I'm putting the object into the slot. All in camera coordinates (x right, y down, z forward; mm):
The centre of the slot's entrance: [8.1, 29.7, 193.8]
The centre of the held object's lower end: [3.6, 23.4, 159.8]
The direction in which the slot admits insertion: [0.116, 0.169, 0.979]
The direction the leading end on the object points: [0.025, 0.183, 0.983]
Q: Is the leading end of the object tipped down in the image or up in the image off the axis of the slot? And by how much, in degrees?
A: Down, 1 degree
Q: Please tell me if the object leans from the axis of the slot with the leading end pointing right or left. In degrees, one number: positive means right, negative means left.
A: -5
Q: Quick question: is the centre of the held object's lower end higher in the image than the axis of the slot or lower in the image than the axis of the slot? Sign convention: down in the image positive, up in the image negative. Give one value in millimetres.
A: -0.4
